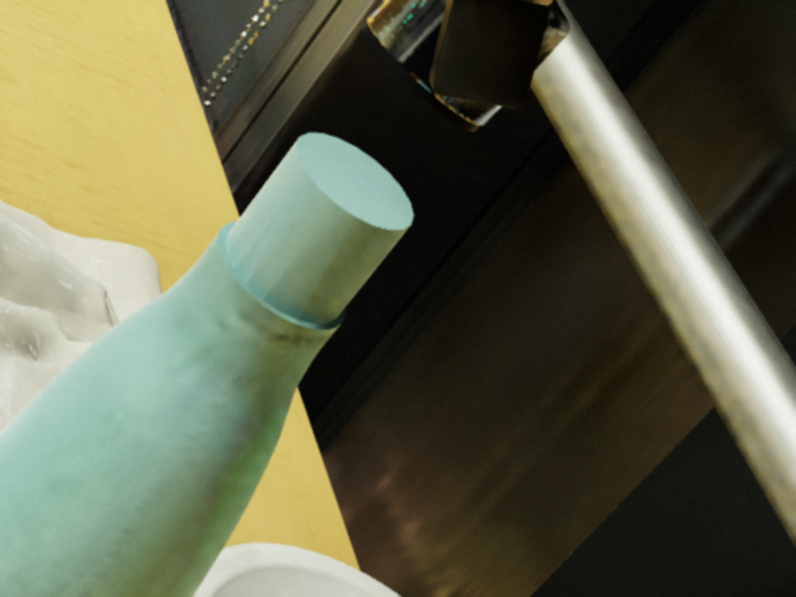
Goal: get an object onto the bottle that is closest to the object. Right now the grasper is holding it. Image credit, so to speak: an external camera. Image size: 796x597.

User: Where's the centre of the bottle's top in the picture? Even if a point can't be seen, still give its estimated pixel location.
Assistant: (356, 179)
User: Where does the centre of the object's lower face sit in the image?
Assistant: (418, 79)
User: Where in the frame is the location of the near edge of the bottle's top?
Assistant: (338, 203)
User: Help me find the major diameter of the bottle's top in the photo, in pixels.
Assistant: 141
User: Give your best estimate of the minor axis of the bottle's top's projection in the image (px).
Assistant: 55
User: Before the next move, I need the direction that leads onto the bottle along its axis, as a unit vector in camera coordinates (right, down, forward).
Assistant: [-0.57, 0.70, 0.43]
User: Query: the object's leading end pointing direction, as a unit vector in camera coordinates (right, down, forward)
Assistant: [-0.66, 0.70, 0.27]
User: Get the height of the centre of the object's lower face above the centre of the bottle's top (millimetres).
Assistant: 18
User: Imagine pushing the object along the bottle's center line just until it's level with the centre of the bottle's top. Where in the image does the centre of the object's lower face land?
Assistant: (375, 135)
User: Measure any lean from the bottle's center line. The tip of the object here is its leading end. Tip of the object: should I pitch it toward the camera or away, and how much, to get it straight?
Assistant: Away, 10°
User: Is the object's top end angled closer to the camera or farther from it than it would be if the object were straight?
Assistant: It's angled farther from the camera.
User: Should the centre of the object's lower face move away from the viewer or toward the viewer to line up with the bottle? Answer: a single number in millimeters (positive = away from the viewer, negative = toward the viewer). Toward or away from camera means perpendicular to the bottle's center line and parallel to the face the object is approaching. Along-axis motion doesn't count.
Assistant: -29
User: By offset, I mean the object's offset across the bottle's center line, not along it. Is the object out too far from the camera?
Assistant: Yes
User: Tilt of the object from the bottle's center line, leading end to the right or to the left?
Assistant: left
